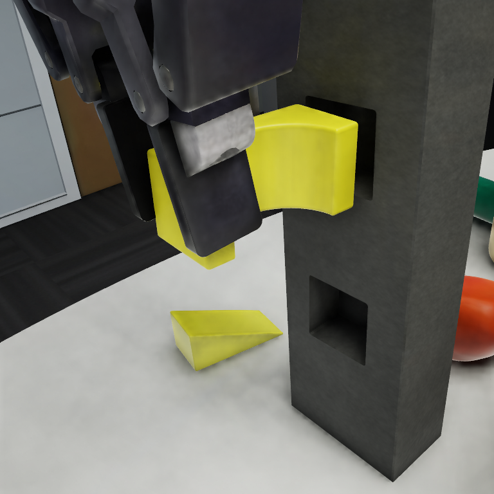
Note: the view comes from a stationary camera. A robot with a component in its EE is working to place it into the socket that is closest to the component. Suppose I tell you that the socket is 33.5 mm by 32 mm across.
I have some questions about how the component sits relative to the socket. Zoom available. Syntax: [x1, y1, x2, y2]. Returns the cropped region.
[220, 30, 430, 240]
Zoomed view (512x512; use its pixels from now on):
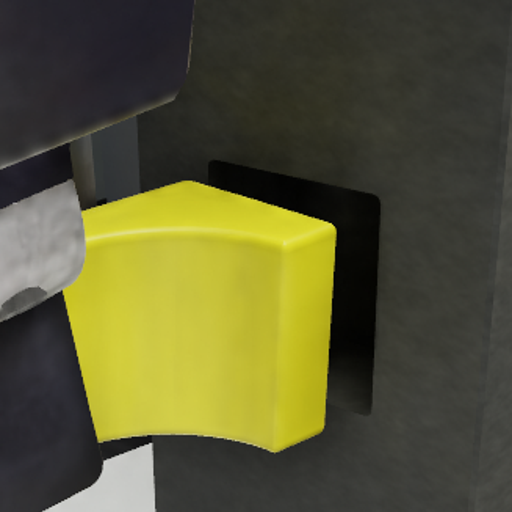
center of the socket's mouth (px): [286, 288]
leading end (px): [256, 305]
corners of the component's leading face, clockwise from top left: [186, 172], [341, 223], [327, 439], [185, 372]
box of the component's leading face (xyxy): [185, 172, 341, 439]
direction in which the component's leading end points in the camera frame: [0.79, -0.35, 0.51]
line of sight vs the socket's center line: 46°
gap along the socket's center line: 6.6 mm
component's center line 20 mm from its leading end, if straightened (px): [154, 350]
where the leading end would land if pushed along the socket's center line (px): [287, 291]

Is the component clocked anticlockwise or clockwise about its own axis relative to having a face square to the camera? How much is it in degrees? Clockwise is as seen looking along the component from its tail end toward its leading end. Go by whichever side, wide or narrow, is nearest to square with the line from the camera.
31° clockwise

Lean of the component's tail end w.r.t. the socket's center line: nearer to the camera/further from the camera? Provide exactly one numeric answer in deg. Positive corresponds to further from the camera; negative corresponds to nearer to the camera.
2

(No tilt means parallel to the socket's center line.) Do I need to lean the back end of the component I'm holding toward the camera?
Yes.

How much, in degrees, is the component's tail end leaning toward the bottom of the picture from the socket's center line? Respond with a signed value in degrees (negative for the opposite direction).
-3

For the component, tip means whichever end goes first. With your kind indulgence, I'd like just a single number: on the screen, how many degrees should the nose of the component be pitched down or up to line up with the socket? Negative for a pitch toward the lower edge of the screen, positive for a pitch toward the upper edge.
+3°
